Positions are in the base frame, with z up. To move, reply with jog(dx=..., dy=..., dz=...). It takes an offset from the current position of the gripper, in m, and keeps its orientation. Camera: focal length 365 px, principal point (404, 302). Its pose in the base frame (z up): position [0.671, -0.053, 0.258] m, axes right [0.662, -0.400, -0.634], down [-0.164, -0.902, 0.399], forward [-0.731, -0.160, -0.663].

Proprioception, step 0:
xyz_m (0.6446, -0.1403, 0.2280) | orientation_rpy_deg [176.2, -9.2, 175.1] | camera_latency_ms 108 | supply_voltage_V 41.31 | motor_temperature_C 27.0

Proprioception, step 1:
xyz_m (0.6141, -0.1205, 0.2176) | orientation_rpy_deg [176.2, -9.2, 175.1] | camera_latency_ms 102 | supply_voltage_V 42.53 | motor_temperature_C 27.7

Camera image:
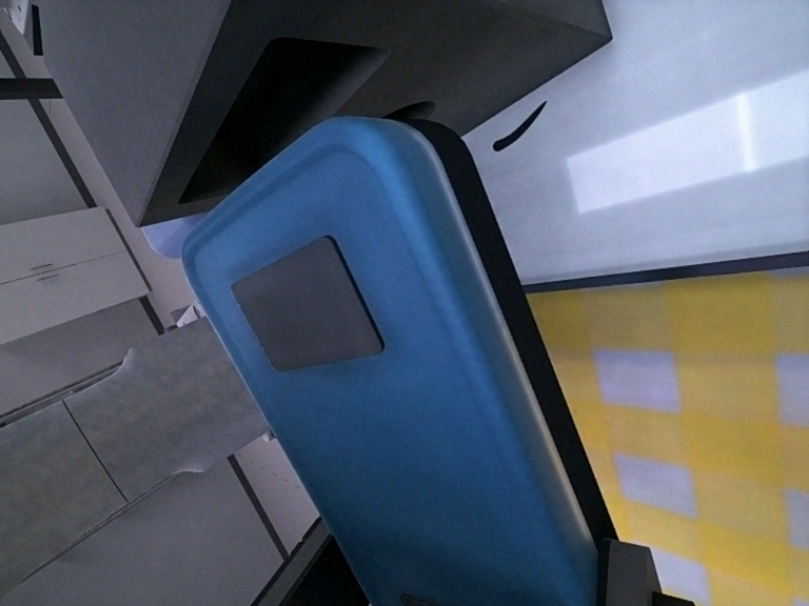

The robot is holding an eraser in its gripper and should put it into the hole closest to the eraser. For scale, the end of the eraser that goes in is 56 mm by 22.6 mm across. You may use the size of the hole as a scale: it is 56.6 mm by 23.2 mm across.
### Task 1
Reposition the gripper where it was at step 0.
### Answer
jog(dx=0.0305, dy=-0.0198, dz=0.0104)
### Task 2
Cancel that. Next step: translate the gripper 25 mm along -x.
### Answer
jog(dx=-0.0250, dy=0.0000, dz=0.0000)
